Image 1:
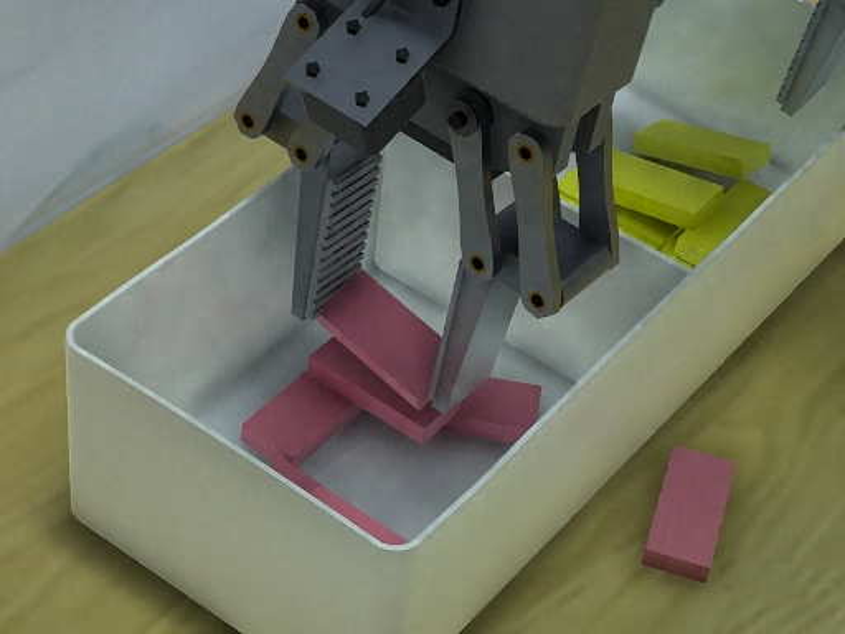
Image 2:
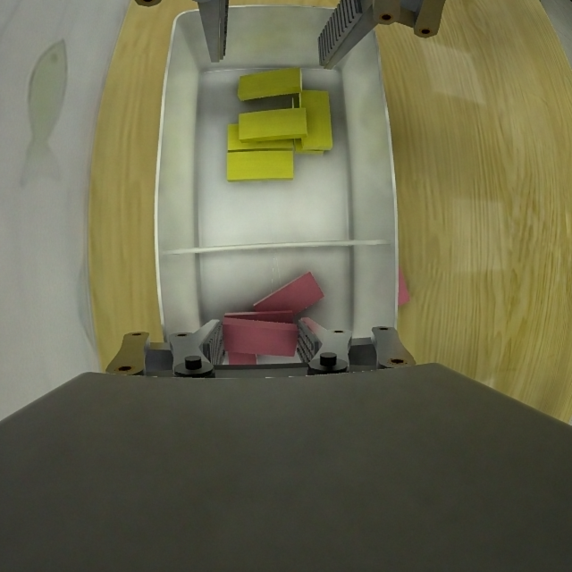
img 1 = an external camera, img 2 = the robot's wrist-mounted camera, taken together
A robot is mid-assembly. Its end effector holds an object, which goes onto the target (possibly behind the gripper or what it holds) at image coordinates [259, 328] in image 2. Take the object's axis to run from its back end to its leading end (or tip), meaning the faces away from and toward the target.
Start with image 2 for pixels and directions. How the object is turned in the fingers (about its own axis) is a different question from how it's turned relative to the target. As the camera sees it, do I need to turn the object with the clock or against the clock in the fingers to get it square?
against
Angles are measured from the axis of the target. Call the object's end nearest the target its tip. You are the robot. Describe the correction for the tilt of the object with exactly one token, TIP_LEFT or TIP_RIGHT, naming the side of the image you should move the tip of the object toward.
TIP_RIGHT
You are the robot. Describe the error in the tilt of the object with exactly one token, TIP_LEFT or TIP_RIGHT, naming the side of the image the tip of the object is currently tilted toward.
TIP_LEFT
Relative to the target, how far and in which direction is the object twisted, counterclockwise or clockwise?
It's twisted 9° clockwise.
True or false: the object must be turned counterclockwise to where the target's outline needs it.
True
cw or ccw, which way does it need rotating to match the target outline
ccw
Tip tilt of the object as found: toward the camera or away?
As found, the tip is tilted 18° toward the camera.
